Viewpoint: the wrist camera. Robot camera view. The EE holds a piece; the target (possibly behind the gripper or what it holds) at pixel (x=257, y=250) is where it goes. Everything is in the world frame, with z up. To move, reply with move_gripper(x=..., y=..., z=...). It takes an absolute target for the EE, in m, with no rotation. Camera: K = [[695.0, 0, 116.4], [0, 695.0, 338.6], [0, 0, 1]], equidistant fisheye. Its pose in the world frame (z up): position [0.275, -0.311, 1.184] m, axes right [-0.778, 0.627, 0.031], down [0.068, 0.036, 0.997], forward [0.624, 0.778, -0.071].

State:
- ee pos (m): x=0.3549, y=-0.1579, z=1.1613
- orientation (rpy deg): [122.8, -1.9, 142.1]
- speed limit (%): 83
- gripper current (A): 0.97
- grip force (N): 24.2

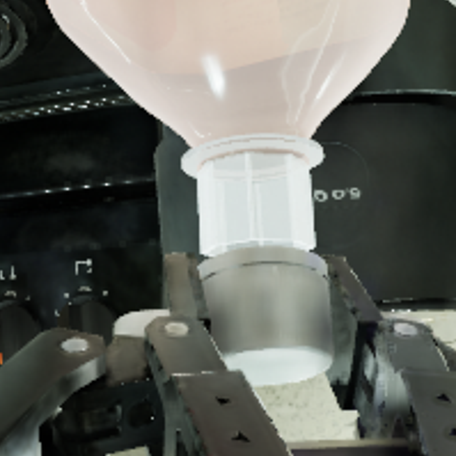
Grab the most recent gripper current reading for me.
0.97 A
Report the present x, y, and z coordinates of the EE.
x=0.3549, y=-0.1579, z=1.1613
